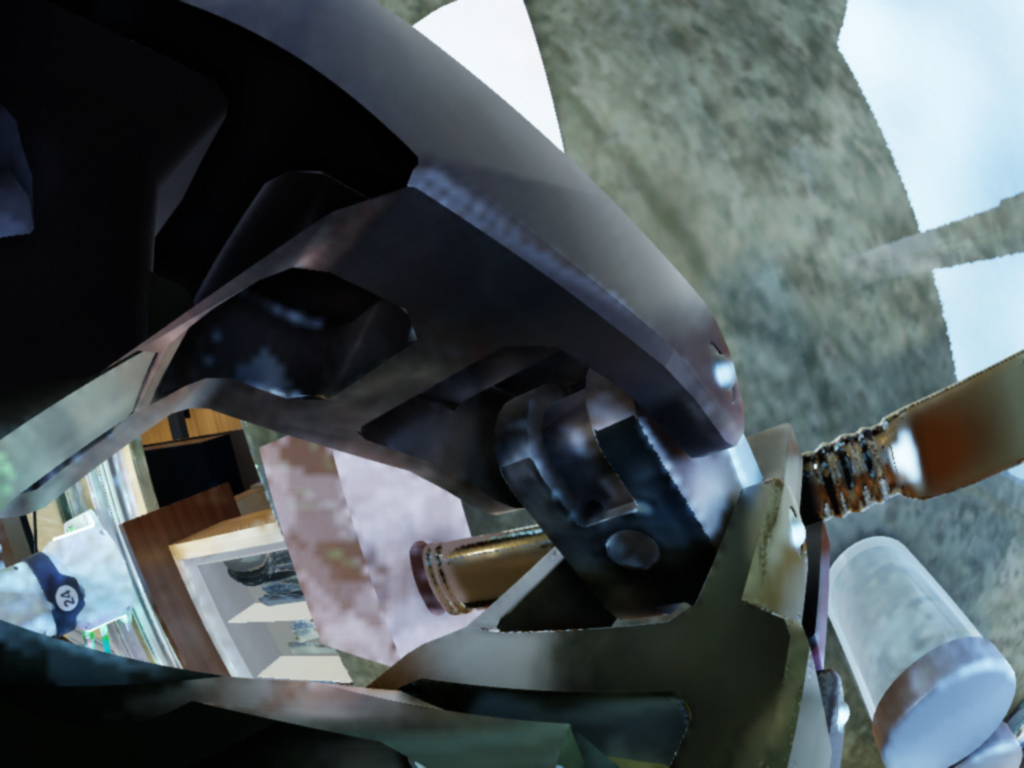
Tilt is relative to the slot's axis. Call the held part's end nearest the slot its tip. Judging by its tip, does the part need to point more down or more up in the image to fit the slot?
up

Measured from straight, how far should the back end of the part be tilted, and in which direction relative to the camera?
3°, toward the camera

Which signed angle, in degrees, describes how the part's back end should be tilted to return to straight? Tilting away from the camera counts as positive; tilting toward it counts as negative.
-3°

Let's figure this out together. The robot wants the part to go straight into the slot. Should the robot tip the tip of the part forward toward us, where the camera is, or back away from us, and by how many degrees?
Back away from us, 3 degrees.
